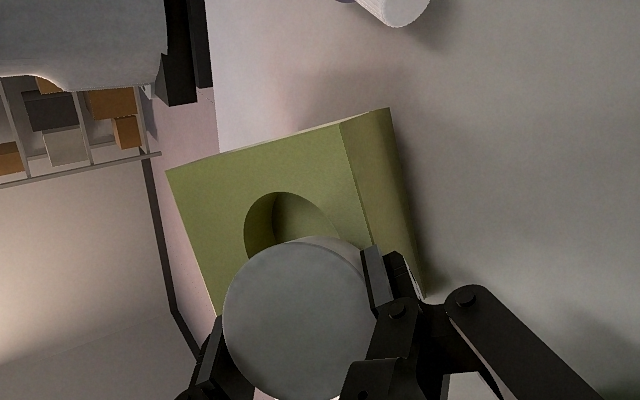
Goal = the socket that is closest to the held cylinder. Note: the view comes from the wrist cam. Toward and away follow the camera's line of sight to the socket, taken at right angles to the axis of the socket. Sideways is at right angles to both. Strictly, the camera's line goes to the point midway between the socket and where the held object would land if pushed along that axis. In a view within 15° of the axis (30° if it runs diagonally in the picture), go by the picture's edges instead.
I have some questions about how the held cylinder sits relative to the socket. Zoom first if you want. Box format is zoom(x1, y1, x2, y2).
zoom(170, 40, 530, 400)
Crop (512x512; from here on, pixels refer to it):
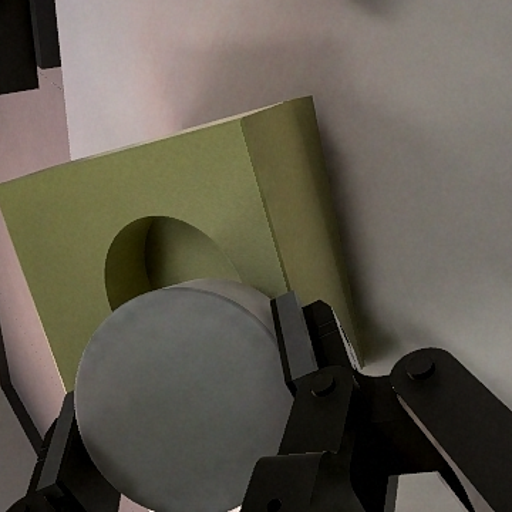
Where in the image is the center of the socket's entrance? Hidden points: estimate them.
(172, 299)
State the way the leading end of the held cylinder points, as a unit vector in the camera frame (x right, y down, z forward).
[0.21, 0.01, 0.98]
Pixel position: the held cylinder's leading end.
(213, 371)
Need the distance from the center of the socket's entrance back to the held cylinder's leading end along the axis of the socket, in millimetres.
13
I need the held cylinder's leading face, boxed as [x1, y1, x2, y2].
[125, 278, 307, 465]
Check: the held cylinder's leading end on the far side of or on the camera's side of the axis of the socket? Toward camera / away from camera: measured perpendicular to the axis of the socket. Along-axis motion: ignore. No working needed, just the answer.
Camera's side
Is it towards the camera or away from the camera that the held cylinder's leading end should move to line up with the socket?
Away
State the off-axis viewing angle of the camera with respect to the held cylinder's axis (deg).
16
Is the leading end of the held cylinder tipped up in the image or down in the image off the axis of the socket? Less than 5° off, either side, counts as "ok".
ok
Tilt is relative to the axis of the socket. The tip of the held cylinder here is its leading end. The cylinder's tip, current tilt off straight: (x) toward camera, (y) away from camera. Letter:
y
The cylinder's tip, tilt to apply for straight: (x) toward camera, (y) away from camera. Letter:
x
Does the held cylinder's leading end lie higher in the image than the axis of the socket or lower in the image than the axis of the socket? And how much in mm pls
25 mm lower
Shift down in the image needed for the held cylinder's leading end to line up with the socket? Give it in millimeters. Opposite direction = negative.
-25
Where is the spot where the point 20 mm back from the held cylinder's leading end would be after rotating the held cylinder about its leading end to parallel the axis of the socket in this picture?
(174, 407)
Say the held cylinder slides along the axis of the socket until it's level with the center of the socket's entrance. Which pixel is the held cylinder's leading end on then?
(235, 351)
